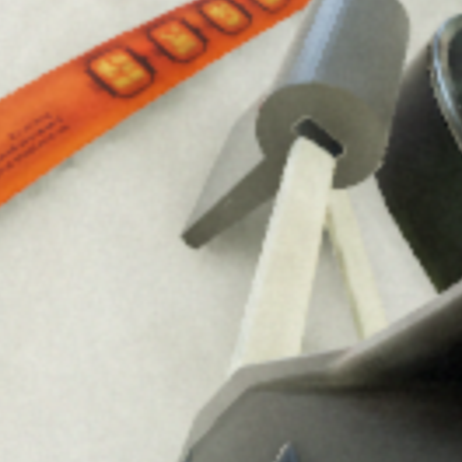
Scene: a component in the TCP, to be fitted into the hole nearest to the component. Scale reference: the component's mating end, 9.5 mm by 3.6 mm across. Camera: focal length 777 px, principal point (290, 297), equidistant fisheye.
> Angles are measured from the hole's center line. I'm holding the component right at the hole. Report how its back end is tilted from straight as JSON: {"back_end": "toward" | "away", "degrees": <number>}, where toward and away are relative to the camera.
{"back_end": "toward", "degrees": 5}
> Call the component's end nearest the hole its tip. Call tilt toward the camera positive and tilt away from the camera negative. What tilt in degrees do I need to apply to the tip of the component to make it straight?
+5°
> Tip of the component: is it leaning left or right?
Left.
